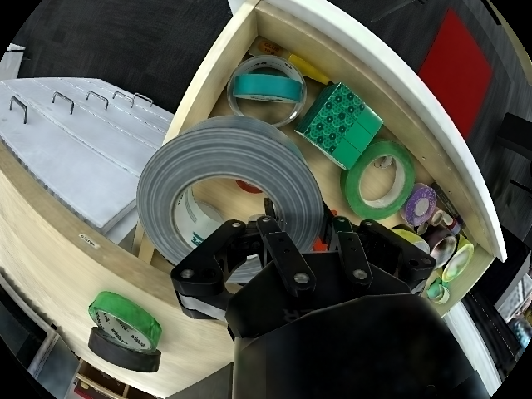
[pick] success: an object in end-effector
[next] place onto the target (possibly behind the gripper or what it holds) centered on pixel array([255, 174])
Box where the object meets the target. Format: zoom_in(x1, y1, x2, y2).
zoom_in(60, 100, 300, 340)
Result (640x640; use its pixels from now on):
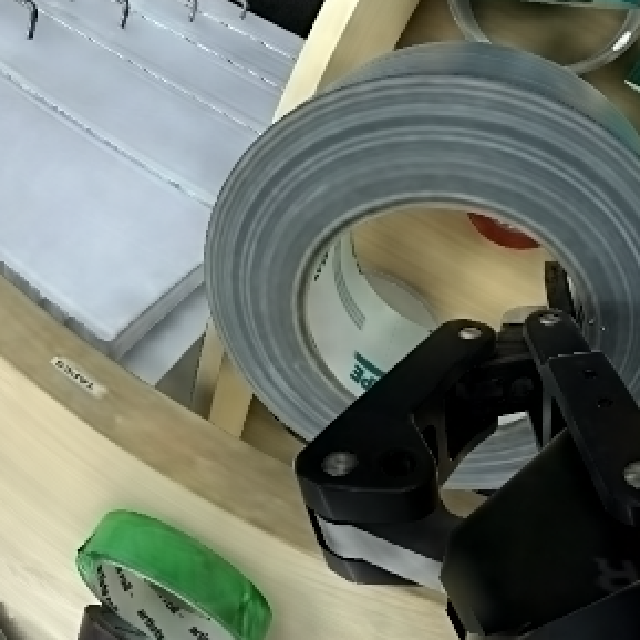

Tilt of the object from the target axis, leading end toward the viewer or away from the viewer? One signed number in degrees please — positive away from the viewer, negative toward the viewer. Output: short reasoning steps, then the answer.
If it were straight, the object would be seen about 24° from end-on
It's seen about 30° from end-on
Its back end leans 30 - 24 = 6° away from the viewer, so its leading end points toward the viewer
So: -6
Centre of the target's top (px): (521, 198)
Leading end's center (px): (461, 247)
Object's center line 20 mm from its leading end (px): (454, 280)
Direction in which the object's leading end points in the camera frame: [-0.03, -0.52, 0.85]
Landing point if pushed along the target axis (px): (484, 187)
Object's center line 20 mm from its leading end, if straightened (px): (451, 272)
